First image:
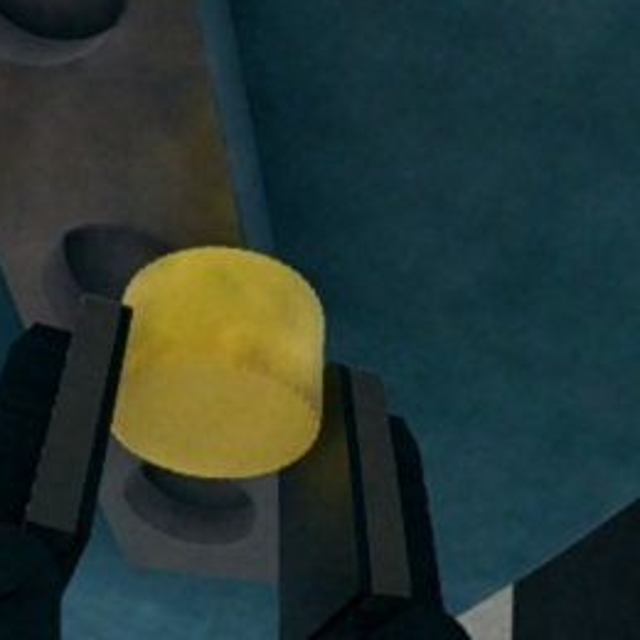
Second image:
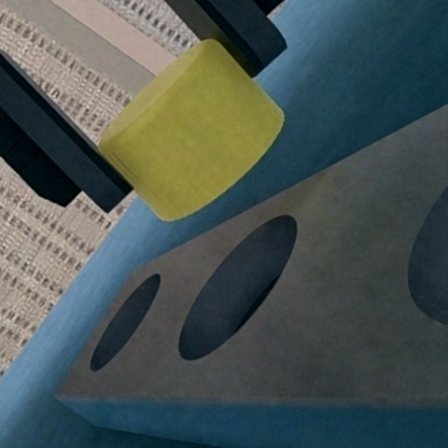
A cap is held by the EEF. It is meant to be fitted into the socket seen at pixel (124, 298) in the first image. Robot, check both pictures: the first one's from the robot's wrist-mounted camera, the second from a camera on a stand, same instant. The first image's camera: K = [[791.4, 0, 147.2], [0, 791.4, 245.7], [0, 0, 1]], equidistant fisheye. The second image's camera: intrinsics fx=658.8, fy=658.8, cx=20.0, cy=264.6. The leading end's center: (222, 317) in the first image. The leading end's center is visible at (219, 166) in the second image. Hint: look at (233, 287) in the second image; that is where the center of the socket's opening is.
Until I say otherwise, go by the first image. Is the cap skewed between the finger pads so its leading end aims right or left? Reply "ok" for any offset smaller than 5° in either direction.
ok
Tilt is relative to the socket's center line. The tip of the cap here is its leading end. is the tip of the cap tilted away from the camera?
no
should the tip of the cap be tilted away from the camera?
yes
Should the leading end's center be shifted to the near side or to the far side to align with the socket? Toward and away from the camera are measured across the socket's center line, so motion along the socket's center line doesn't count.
Far side
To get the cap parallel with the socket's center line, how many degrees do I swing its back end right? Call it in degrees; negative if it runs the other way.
-11
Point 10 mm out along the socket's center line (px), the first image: (104, 335)
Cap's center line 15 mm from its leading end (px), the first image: (213, 400)
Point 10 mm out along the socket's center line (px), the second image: (188, 255)
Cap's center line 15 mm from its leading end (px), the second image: (167, 111)
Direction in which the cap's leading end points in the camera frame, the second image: [0.71, 0.68, 0.17]
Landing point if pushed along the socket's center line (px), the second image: (269, 202)
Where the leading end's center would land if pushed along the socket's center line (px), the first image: (239, 268)
